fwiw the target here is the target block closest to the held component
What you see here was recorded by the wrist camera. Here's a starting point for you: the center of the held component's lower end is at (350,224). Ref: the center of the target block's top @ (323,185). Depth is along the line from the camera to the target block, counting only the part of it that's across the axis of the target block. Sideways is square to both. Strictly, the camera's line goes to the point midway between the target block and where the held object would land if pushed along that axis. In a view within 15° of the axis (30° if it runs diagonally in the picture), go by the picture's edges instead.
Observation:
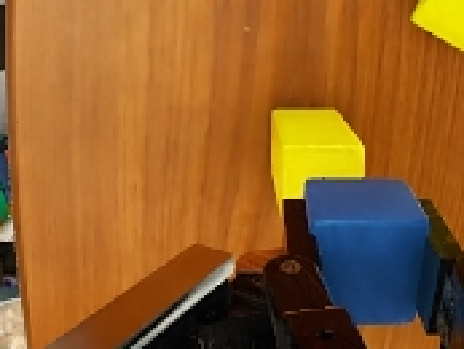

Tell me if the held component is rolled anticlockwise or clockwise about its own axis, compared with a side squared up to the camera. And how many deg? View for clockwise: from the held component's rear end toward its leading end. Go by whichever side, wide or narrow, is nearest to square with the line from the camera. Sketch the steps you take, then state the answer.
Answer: Across its leading end, its midline runs from (300,223) to (400,225)
Square to the camera, that would run from (302,239) to (399,209)
So it's rolled about 20° clockwise
So: Clockwise, 20°
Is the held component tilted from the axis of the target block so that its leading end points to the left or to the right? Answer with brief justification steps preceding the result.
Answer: Leading end at (350,224)
30 mm back along its center line: (366,275)
If it were straight, that would be at (372,271)
The difference has a component of 7.8 px to the left
At about 4.01 px/mm, that's 7.8 / 4.01 = 1.9 mm
Its rear end leans asin(1.9 / 30) = 4° that way, so its leading end points to the right
So: Right
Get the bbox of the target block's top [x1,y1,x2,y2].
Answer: [281, 145, 366, 225]
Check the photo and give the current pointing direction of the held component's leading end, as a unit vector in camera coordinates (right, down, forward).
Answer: [0.04, -0.35, 0.94]
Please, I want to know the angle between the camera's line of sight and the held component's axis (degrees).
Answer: 26°
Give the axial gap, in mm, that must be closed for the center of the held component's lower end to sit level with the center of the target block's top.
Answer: Unclear from this far: roughly 18 to 40 mm. A closer look would help.
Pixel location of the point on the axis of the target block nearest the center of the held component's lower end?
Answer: (341,226)
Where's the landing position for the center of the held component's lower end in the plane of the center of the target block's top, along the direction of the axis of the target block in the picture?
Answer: (331,184)
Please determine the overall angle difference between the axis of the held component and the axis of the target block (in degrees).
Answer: 4°
